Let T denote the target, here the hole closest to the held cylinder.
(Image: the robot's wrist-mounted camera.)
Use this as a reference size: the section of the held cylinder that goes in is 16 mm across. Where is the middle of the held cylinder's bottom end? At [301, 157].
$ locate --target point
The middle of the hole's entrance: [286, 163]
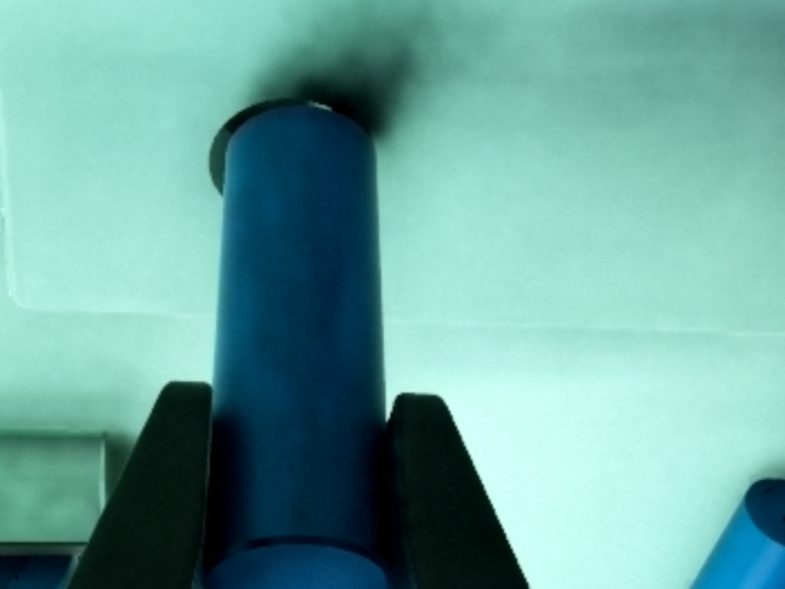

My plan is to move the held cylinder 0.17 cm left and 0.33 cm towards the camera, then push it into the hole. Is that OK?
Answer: No. That move goes the wrong way. Tilt the held cylinder's tail end 5° right and 8° towards the camera, pivoting on its leading end. Shift the held cylinder 0.17 cm left and 0.33 cm away from the camera. Then push it straight in.
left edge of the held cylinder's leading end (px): [226, 159]
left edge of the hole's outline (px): [210, 169]
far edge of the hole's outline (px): [292, 221]
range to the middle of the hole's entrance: 13.9 cm
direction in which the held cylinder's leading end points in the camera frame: [-0.03, -0.79, 0.61]
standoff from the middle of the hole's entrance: 0.36 cm
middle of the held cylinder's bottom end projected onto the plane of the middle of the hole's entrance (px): [299, 137]
